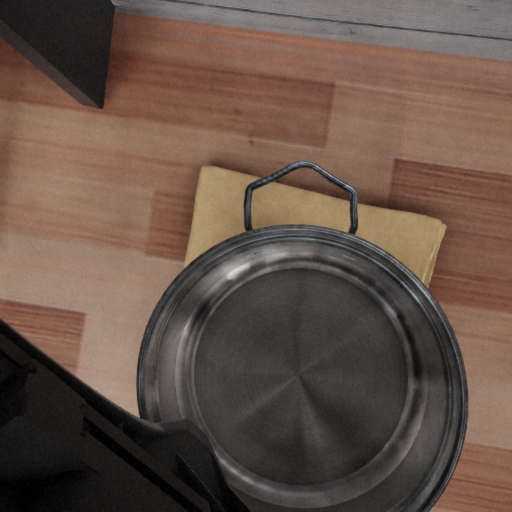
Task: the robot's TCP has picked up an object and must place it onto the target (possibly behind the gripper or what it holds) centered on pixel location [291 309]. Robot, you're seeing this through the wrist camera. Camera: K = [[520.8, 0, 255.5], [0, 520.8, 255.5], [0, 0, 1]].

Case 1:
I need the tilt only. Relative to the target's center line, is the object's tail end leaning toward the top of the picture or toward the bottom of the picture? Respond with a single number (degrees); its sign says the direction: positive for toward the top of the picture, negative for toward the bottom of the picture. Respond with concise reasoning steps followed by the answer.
Leading end at [298, 372]
30 mm back along its center line: [296, 385]
If it were straight, that would be at [300, 395]
The difference has a component of 9.6 px toward the top of the picture
At about 3.32 px/mm, that's 9.6 / 3.32 = 2.9 mm
Its tail end leans asin(2.9 / 30) = 6° that way, so its leading end points toward the bottom of the picture
Answer: 6

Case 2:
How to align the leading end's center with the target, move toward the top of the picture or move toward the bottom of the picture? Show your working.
Leading end at [298, 372], target at [291, 309]
Gap along the axis ≈ 39.6 mm
Pushed straight on, it lands at [295, 352]
Its miss has a component of 43.1 px toward the bottom of the picture
Scale that way ≈ 2.3 px/mm
Offset = 43.1 / 2.3 = 18.7 mm
Answer: Up
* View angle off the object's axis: 7°
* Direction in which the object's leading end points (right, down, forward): [0.10, 0.10, 0.99]
